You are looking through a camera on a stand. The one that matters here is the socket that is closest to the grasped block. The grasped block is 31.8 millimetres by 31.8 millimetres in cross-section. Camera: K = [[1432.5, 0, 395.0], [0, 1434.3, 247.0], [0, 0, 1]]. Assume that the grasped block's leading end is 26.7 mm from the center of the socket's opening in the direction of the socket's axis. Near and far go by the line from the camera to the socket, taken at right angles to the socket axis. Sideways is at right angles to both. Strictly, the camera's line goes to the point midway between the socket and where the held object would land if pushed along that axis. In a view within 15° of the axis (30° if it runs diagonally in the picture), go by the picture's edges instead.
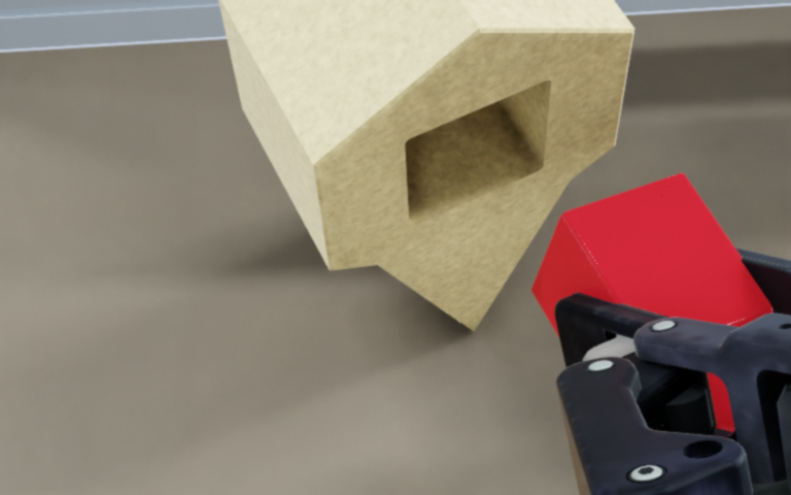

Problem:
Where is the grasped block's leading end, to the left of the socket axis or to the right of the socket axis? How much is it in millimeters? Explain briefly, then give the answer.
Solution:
Leading end at (605, 232), socket at (477, 155)
Gap along the axis ≈ 26.7 mm
Pushed straight in, it lands at (547, 144)
Its miss has a component of 63.9 px right
Scale that way ≈ 4.4 px/mm
Offset = 63.9 / 4.4 = 14.5 mm
Answer: right, 14.5 mm

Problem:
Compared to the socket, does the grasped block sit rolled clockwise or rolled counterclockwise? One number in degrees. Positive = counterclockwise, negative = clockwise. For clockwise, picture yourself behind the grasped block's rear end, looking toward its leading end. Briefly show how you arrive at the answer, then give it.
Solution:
Across its leading end, its midline runs from (544, 253) to (664, 212)
Matched to the socket, that would run from (542, 260) to (667, 205)
So it's rolled about 10° clockwise
Answer: -10

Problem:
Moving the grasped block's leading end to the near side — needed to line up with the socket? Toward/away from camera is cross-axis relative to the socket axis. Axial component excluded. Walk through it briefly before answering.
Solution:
Leading end at (605, 232), socket at (477, 155)
Gap along the axis ≈ 26.7 mm
Pushed straight in, it lands at (547, 144)
Its miss has a component of 28.7 px to the far side
Scale that way ≈ 2.11 px/mm
Offset = 28.7 / 2.11 = 13.6 mm
Answer: yes

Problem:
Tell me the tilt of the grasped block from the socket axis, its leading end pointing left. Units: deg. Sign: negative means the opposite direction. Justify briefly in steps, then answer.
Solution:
Leading end at (605, 232)
50 mm back along its center line: (725, 419)
If it were straight, that would be at (728, 416)
The difference has a component of 4.2 px left
At about 4.86 px/mm, that's 4.2 / 4.86 = 0.9 mm
Its rear end leans asin(0.9 / 50) = 1° that way, so its leading end points right
Answer: -1

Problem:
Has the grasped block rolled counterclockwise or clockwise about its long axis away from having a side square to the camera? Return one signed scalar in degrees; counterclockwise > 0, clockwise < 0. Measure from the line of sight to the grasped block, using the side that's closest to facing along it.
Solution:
-31

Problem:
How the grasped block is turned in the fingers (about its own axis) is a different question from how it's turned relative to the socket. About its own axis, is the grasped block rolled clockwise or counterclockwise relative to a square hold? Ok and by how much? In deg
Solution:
0°
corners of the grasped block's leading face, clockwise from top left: (561, 212), (685, 170), (645, 250), (529, 291)
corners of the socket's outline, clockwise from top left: (404, 140), (551, 78), (543, 169), (409, 227)
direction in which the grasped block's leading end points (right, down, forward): [-0.43, -0.78, 0.45]
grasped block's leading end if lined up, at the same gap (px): (535, 246)
